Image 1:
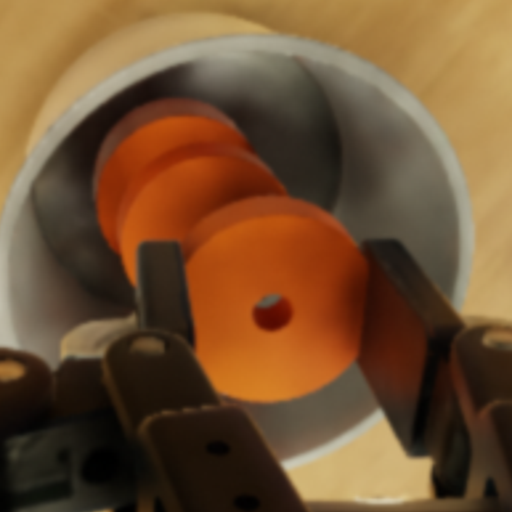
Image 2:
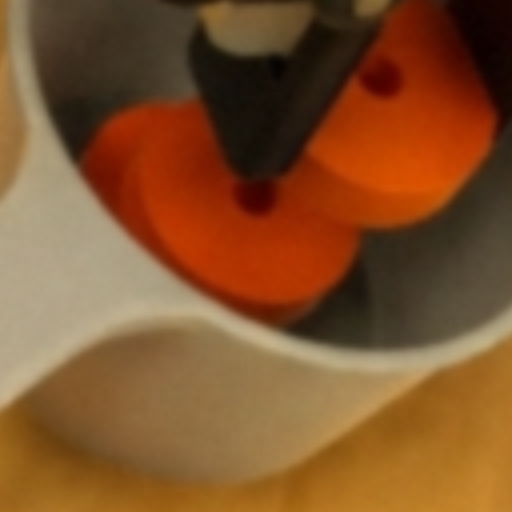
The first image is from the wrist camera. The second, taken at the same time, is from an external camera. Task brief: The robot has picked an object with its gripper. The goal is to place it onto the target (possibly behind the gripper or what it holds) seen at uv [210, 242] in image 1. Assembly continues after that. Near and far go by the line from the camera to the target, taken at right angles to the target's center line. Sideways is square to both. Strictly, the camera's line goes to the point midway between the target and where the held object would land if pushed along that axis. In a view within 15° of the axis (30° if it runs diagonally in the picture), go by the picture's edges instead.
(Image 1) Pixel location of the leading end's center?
[263, 289]

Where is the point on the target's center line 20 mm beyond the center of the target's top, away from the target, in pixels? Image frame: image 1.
[228, 282]

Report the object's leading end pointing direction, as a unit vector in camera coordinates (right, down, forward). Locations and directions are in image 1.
[-0.03, -0.43, 0.90]

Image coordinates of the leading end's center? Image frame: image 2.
[352, 116]

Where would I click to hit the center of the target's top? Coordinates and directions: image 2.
[254, 195]

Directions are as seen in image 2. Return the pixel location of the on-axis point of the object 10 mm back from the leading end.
[379, 75]

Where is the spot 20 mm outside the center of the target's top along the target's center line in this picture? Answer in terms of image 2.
[308, 122]

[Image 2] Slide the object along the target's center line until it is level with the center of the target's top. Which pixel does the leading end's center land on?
[290, 195]

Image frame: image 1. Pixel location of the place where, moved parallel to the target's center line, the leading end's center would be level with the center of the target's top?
[239, 244]

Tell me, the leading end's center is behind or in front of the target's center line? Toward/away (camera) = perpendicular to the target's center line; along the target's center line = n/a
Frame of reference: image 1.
Behind

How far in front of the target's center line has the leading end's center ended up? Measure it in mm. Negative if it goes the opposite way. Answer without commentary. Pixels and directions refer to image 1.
-3.4

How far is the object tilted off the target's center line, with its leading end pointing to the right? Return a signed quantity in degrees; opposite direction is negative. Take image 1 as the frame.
3.4

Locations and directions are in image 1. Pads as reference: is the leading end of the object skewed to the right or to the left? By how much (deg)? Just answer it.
Right, 0.2°

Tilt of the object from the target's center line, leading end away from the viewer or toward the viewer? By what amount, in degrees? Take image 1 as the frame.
Away, 2.2°

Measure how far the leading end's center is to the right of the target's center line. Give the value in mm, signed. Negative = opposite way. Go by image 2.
4.4

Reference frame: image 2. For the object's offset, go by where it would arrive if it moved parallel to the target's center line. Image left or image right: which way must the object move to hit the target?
Image left

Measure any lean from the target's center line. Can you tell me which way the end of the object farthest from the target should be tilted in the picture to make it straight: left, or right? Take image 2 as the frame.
Right

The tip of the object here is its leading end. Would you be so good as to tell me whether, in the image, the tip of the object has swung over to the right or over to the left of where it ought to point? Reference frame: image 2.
It has swung 2.8° over to the right.
